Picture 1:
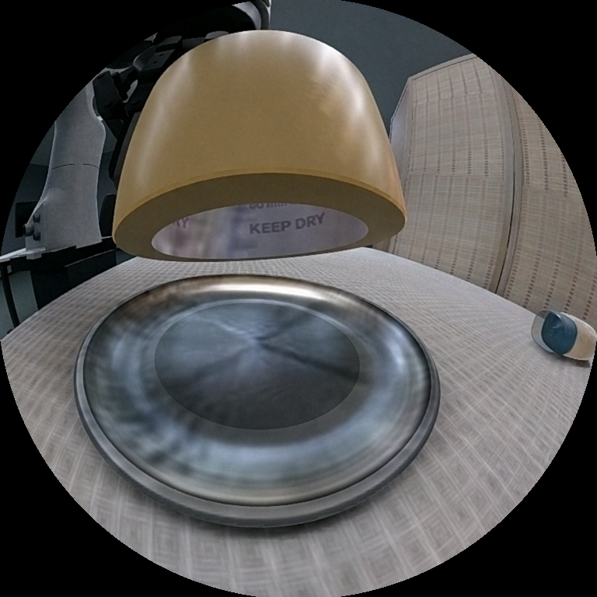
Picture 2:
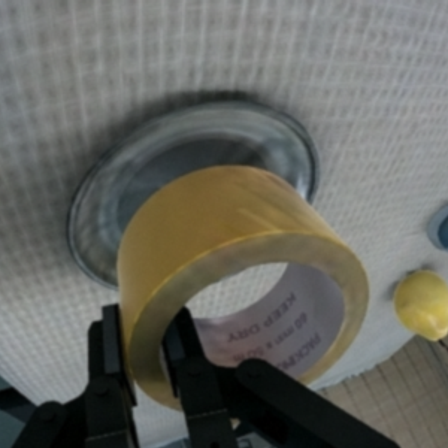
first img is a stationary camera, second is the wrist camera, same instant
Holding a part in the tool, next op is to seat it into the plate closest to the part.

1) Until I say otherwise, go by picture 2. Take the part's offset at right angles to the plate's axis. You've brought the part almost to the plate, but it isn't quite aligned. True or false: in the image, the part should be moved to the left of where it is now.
False

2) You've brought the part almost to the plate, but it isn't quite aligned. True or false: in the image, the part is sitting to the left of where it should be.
True

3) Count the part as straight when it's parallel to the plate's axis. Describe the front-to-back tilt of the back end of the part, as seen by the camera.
Leaning toward the camera

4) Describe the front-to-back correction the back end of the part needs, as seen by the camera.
Leaning away from the camera

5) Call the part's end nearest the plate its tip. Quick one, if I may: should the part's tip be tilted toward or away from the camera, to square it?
Toward

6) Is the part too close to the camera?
Yes.
